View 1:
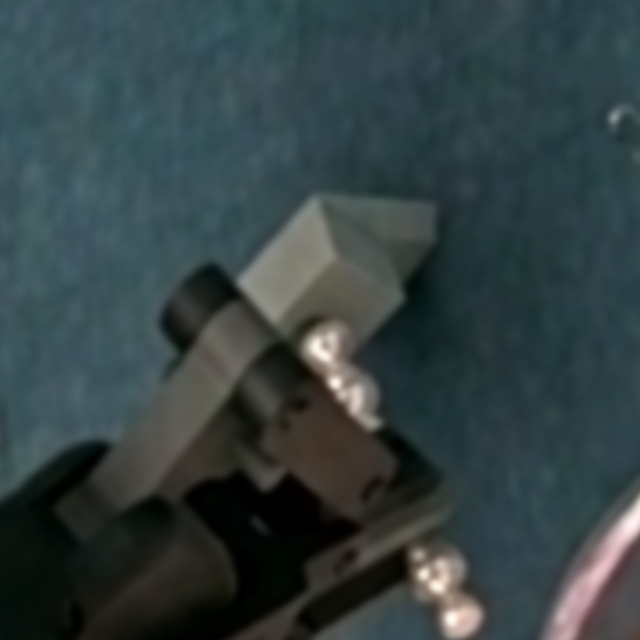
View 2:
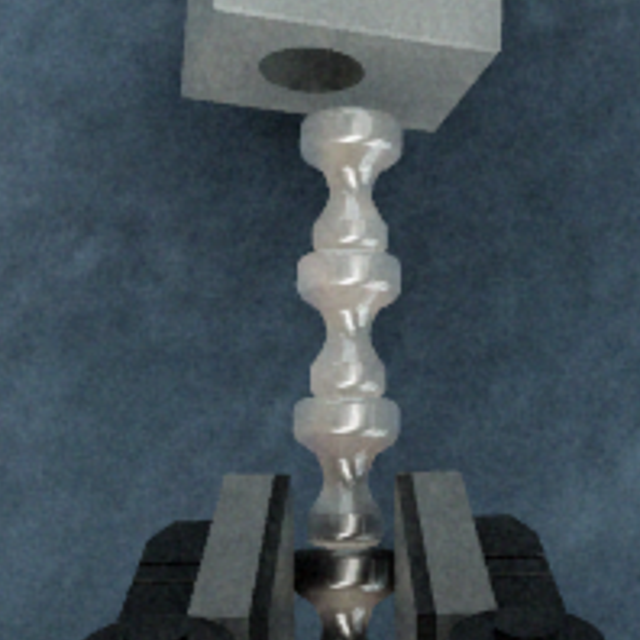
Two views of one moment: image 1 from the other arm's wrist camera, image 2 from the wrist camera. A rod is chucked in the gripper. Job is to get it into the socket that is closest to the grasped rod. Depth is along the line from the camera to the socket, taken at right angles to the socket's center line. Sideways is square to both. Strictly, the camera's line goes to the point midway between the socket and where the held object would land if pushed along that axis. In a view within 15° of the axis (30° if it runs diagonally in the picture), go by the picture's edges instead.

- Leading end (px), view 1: (324, 341)
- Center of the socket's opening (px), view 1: (310, 339)
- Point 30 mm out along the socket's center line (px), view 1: (342, 437)
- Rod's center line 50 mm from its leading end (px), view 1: (405, 511)
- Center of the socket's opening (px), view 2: (311, 70)
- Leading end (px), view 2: (351, 121)
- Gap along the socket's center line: 6 mm
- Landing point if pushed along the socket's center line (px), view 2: (353, 69)
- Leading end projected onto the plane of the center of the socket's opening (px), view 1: (318, 321)
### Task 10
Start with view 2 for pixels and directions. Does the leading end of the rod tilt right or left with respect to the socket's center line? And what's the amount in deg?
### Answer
Left, 1°
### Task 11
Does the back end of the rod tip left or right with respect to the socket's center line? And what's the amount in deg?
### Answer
Right, 1°
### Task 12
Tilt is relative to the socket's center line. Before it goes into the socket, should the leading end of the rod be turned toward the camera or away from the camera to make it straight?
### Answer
away
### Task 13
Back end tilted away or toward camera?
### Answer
away
